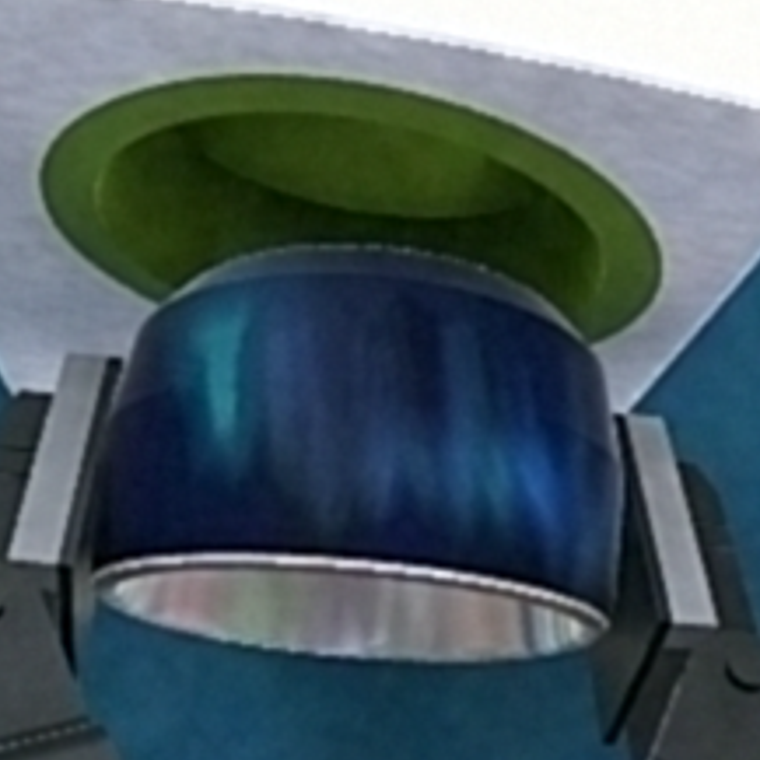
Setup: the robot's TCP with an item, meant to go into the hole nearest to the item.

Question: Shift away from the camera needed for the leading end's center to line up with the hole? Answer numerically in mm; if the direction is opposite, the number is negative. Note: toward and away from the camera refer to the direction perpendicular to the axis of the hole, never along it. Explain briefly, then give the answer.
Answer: Leading end at (373, 329), hole at (346, 250)
Gap along the axis ≈ 8.8 mm
Pushed straight in, it lands at (383, 266)
Its miss has a component of 10.2 px away from the camera
Scale that way ≈ 3.31 px/mm
Offset = 10.2 / 3.31 = 3.1 mm
Answer: -3.1
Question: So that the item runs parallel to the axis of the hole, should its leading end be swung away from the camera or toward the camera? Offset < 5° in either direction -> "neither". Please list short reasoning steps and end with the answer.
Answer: If it were straight, the item would be seen about 68° from end-on
It's seen about 68° from end-on
Its back end leans 68 - 68 = 0°
Answer: neither
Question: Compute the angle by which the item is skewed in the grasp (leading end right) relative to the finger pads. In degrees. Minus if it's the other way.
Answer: 0
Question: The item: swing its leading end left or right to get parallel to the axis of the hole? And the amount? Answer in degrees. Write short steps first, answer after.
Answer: Leading end at (373, 329)
30 mm back along its center line: (352, 564)
If it were straight, that would be at (335, 562)
The difference has a component of 17.2 px right
At about 8.45 px/mm, that's 17.2 / 8.45 = 2.0 mm
Its back end leans asin(2.0 / 30) = 4° that way, so its leading end points left
Answer: Right, 4°
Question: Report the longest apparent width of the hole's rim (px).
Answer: 516 px
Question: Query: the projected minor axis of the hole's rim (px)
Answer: 224 px
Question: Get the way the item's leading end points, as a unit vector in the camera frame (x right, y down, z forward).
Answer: [0.08, -0.95, 0.29]
